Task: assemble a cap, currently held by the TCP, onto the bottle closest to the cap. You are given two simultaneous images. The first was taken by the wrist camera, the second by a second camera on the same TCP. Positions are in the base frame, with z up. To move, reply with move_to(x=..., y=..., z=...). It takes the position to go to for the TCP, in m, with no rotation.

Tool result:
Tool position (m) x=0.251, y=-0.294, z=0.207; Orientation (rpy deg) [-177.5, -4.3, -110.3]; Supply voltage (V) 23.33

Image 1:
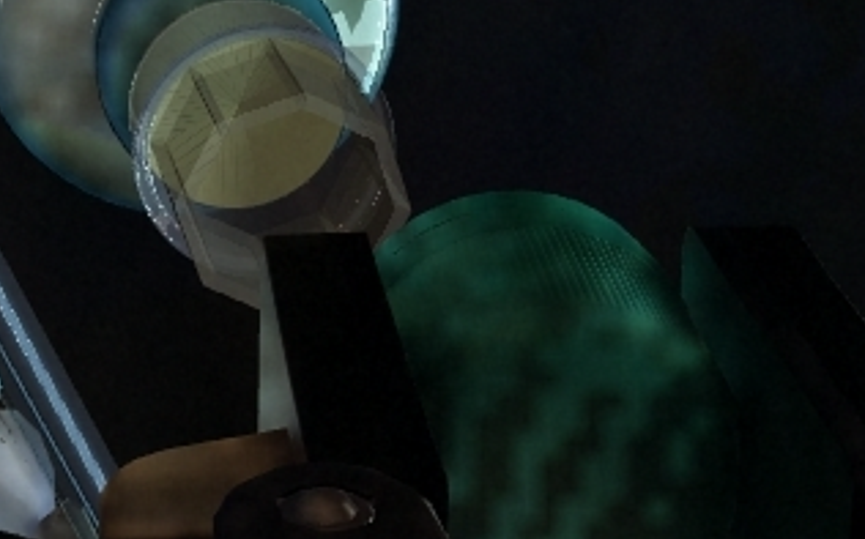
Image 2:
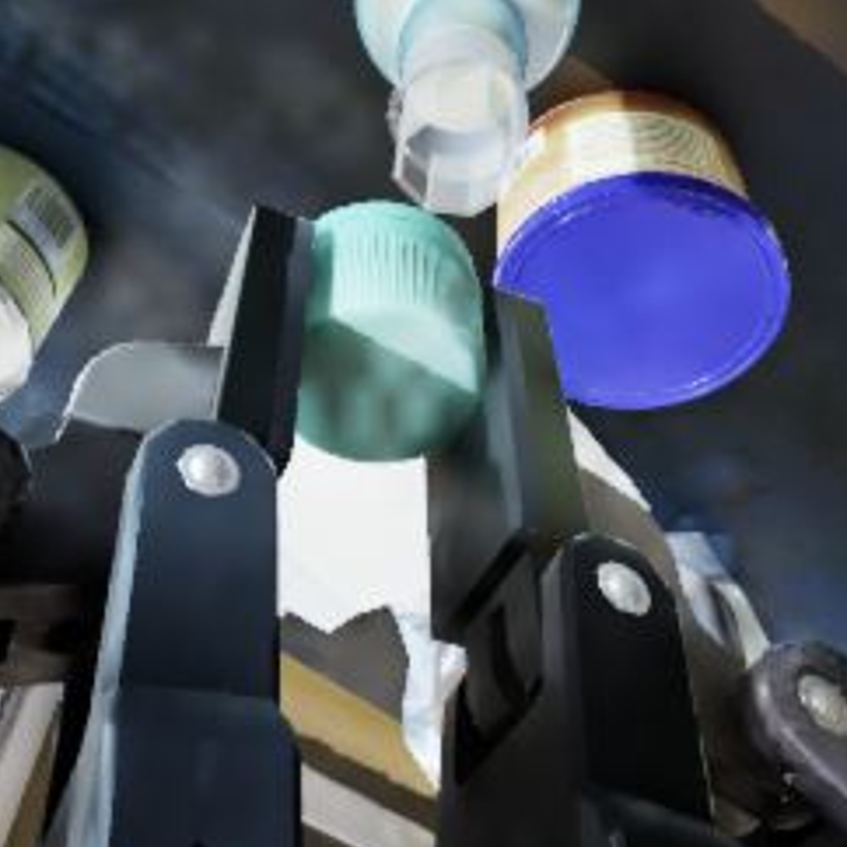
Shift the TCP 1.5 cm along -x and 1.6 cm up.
move_to(x=0.236, y=-0.294, z=0.223)
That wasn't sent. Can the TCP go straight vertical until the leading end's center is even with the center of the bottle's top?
move_to(x=0.251, y=-0.294, z=0.172)
